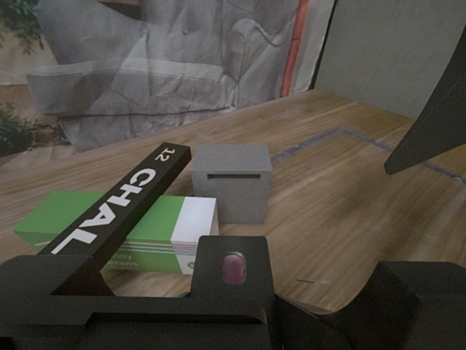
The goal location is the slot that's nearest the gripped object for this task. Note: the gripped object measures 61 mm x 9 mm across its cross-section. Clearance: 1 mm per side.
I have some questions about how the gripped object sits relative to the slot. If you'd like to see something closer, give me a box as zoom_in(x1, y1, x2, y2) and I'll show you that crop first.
zoom_in(150, 150, 330, 330)
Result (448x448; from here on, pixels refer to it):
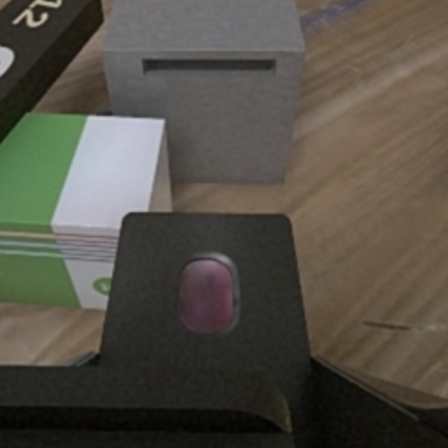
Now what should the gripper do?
Swing the gripped object's tail end 3° away from the viewer, pivoting on its leading end. Move the gripped object 9 mm toward the viewer. Then slide it straight in.
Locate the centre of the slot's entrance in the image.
(209, 68)
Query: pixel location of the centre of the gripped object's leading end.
(206, 219)
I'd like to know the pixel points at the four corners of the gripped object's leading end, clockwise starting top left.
(125, 210), (287, 213), (285, 227), (127, 225)
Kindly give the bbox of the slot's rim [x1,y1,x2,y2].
[141, 58, 276, 77]
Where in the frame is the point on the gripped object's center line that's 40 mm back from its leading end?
(205, 332)
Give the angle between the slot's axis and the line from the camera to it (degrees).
41°
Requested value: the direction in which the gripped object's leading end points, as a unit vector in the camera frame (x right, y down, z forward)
[0.01, -0.60, 0.80]
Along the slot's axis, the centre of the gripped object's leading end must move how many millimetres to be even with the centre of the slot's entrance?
75 mm
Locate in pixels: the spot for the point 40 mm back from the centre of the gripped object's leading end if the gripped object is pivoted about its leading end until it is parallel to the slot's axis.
(204, 335)
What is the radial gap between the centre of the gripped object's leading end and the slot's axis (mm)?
9 mm
